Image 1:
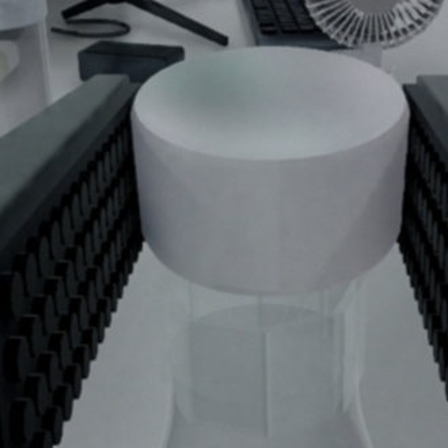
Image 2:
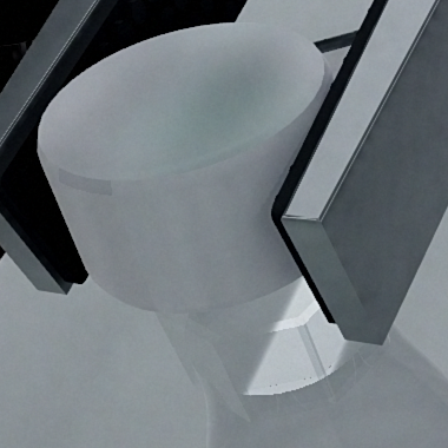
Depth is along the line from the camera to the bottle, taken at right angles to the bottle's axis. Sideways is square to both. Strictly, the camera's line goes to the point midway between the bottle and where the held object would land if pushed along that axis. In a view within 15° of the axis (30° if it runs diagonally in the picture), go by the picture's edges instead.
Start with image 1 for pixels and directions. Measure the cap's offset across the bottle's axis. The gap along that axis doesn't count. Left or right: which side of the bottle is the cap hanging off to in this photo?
right

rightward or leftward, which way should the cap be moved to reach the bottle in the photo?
leftward

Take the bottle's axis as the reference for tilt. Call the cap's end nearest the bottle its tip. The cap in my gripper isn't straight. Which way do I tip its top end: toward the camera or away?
Away from the camera.

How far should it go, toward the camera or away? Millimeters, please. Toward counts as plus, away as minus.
+2 mm
